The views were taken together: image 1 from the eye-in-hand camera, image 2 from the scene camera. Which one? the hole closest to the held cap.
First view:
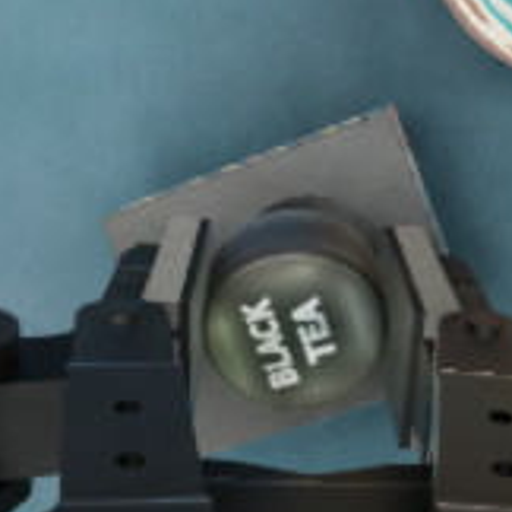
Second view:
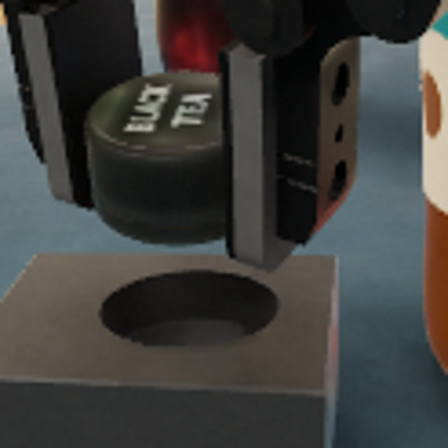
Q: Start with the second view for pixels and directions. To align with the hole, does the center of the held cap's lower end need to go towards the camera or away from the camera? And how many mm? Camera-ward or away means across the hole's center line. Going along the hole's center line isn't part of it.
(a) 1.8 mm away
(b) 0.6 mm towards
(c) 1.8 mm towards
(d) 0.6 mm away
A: c
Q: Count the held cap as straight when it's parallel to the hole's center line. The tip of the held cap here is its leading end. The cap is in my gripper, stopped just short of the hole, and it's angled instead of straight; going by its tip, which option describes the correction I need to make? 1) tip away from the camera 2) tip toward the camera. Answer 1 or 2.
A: 2
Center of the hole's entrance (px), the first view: (310, 277)
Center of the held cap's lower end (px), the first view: (294, 291)
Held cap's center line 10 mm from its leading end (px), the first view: (294, 318)
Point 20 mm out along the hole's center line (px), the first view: (298, 302)
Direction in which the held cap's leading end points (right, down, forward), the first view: [-0.01, -0.23, 0.97]
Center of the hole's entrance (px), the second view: (188, 306)
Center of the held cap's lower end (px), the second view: (182, 194)
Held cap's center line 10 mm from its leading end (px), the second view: (177, 142)
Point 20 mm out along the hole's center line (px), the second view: (180, 195)
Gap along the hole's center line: 19.5 mm
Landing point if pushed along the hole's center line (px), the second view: (190, 301)
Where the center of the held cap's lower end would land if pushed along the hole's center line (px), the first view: (306, 269)
